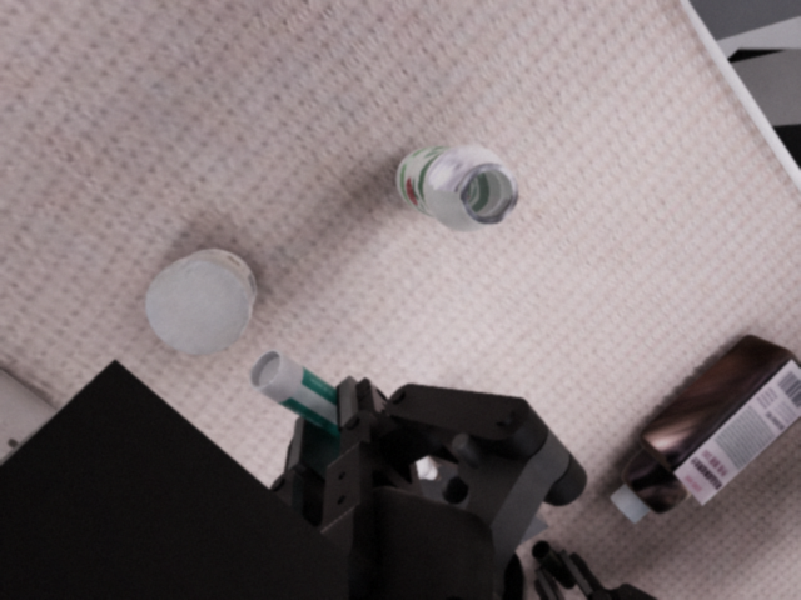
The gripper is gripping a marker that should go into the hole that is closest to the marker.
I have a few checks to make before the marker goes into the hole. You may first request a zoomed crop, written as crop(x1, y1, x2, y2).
crop(380, 410, 510, 540)
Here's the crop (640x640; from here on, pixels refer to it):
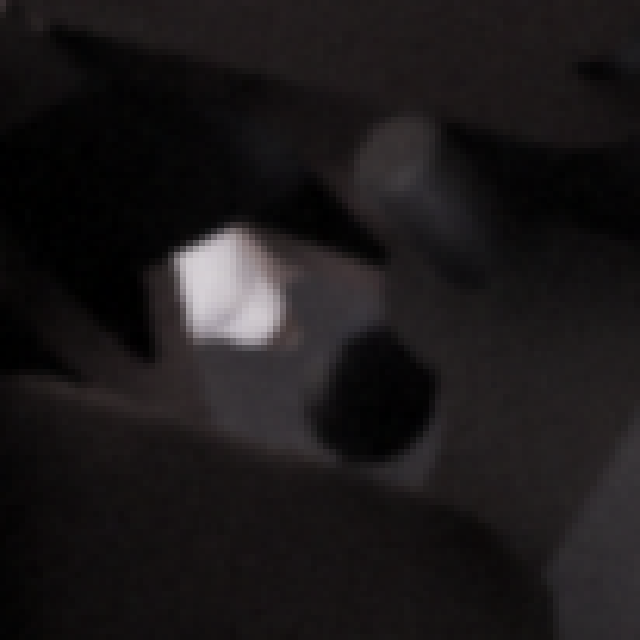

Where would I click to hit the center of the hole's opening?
(369, 388)

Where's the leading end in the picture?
(291, 336)

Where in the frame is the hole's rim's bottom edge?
(374, 464)

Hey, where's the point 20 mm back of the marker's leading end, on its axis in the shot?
(195, 276)

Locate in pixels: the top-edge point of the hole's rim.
(364, 314)

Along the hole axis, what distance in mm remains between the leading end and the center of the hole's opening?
21.2 mm

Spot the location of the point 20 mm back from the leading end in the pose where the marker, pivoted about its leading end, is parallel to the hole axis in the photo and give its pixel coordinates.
(204, 278)

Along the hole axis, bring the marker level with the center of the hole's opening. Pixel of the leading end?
(374, 390)

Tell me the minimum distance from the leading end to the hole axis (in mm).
0.7 mm
